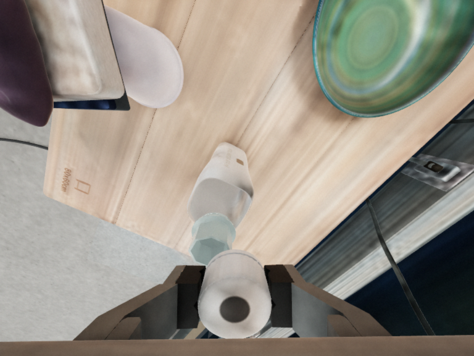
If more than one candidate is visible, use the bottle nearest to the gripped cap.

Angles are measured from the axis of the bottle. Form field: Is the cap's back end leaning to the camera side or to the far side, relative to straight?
The back end leans 14° to the camera side.

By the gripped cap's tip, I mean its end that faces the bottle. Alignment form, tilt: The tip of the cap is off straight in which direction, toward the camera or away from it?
The tip is off straight by 14° away from the camera.

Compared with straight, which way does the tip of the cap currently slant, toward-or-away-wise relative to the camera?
Away from the camera

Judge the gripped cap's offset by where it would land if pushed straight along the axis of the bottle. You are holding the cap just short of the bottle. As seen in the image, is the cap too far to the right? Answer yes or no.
Yes

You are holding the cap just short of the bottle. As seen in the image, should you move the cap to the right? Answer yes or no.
No

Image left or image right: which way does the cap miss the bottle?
Image right
